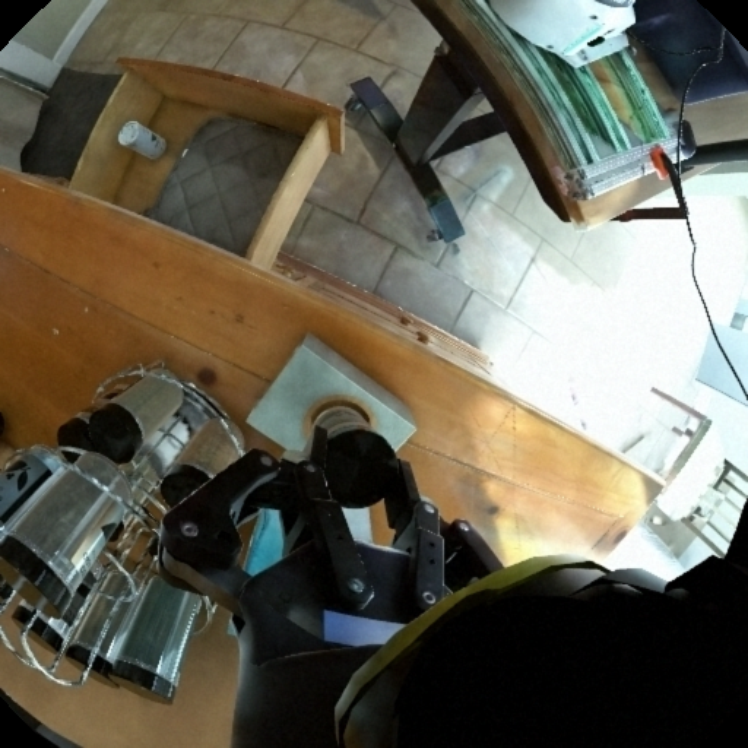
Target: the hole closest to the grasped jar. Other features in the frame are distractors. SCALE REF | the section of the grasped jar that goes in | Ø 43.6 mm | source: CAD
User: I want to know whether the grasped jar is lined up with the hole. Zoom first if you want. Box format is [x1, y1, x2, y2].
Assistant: [200, 380, 430, 610]
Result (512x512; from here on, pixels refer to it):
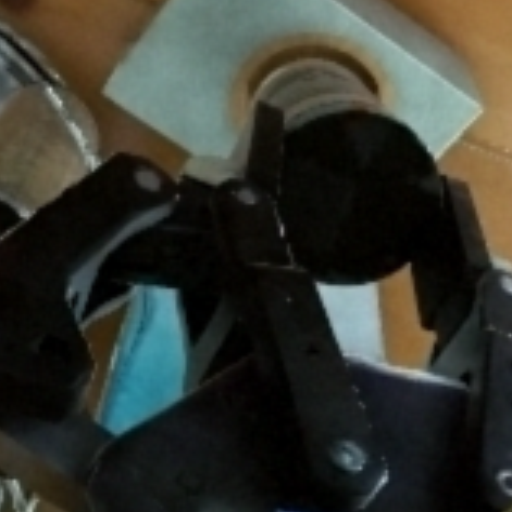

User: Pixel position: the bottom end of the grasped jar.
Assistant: [310, 119]

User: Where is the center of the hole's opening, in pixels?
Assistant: [311, 108]

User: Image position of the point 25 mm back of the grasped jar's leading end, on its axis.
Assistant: [319, 136]

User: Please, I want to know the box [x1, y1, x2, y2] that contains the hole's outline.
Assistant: [241, 44, 381, 166]

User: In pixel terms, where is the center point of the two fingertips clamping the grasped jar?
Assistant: [347, 171]

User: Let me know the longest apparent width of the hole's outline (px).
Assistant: 140 px

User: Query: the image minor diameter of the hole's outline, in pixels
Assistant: 122 px

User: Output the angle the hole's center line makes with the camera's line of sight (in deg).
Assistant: 28°

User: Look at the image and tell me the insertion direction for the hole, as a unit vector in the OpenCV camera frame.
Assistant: [-0.08, -0.33, 0.94]

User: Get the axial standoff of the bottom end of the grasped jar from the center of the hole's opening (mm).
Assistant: 7.1 mm

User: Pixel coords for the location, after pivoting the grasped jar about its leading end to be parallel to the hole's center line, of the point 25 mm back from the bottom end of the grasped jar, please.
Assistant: [310, 157]

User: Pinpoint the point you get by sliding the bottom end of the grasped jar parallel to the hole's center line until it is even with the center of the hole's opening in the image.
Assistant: [311, 109]

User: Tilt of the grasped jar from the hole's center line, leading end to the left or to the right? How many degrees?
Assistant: left, 6°

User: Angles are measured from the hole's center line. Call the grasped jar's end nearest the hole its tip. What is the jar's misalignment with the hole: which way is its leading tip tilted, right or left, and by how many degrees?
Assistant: Left, 6 degrees

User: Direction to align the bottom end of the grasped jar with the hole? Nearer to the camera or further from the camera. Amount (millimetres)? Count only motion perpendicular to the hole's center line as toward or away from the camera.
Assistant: nearer, 0.5 mm

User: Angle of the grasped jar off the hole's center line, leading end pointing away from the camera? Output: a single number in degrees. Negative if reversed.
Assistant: 17

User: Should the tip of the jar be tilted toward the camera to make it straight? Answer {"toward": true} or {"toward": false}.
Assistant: {"toward": true}
